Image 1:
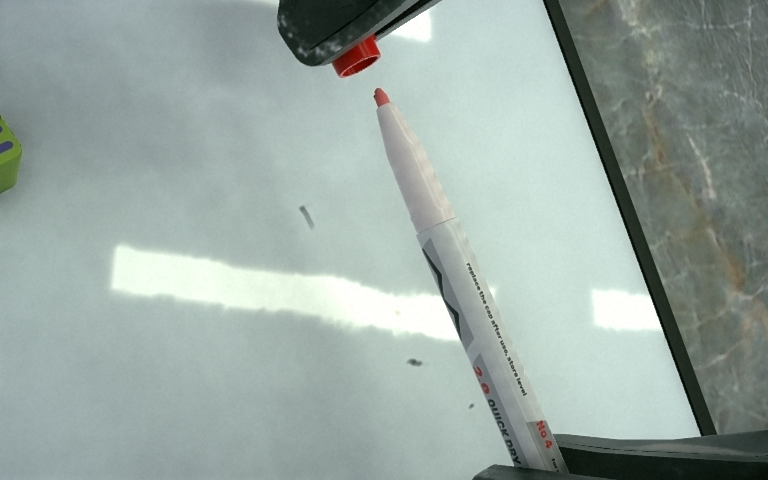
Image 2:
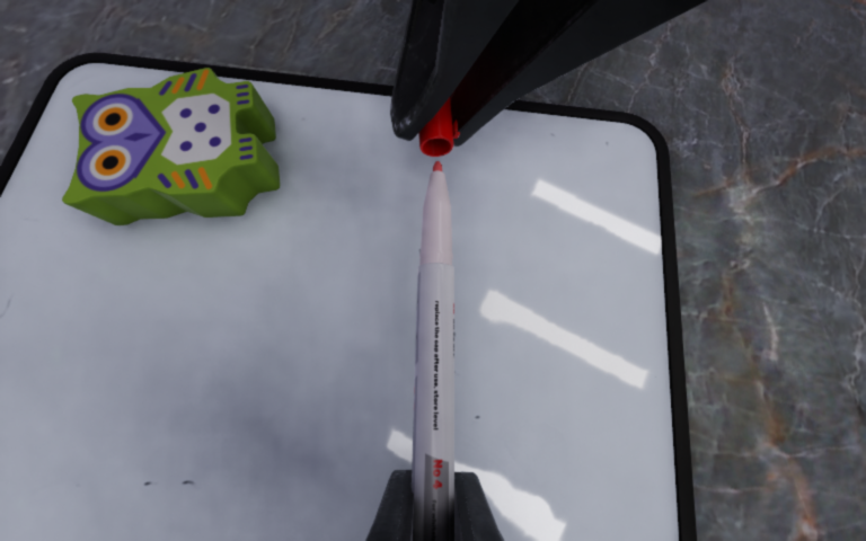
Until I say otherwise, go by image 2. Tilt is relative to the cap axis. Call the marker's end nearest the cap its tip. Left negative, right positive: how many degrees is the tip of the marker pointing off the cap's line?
5°
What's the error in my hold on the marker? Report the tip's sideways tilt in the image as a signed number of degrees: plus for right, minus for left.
5°
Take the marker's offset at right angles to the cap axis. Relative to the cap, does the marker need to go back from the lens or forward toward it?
Back from the lens, 2 mm.
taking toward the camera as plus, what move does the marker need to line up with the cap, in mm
-2 mm
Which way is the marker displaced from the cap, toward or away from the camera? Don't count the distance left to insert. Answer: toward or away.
toward
